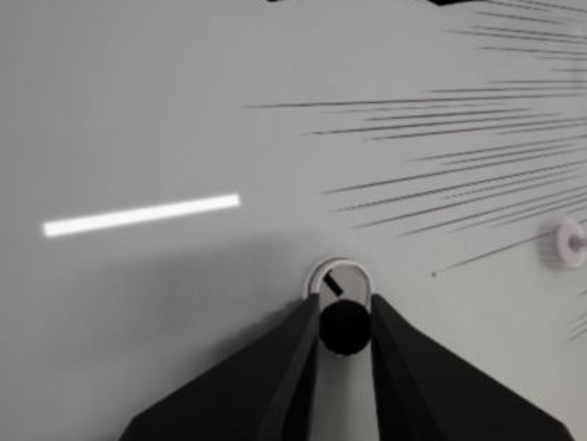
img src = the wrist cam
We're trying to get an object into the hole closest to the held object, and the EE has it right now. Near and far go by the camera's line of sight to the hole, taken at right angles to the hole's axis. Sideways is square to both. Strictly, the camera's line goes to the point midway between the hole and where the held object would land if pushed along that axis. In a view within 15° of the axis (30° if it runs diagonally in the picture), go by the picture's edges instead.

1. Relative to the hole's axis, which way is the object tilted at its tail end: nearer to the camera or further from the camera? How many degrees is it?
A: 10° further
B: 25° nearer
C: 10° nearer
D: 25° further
B
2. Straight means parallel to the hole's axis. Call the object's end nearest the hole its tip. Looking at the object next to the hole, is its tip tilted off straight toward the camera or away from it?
Its tip is tilted off away from the camera.
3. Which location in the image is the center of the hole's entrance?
[345, 292]
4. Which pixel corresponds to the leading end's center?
[345, 325]
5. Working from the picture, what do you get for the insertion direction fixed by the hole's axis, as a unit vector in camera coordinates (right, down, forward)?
[-0.43, 0.12, 0.90]
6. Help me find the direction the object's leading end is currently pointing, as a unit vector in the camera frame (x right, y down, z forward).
[0.00, 0.15, 0.99]
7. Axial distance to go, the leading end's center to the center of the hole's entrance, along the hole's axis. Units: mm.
4.6 mm
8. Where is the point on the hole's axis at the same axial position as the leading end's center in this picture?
[351, 293]
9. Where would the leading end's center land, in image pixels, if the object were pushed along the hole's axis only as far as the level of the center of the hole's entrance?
[339, 323]
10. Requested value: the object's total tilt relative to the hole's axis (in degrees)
26°
